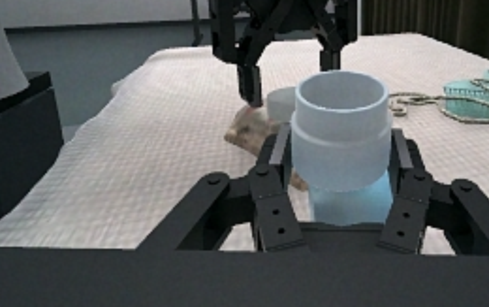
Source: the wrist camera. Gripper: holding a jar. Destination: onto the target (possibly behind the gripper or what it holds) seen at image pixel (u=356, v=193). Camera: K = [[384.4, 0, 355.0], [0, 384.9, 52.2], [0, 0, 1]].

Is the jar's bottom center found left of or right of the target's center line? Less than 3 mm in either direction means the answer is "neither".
Left
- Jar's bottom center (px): (340, 159)
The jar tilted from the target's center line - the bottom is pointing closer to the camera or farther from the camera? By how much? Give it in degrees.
8 degrees farther
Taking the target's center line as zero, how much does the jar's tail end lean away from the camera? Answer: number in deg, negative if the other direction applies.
-8
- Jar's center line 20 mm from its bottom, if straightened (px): (340, 123)
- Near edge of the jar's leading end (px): (340, 192)
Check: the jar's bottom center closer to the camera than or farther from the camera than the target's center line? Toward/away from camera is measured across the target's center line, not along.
Closer
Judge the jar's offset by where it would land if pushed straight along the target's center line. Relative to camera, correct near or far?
Far
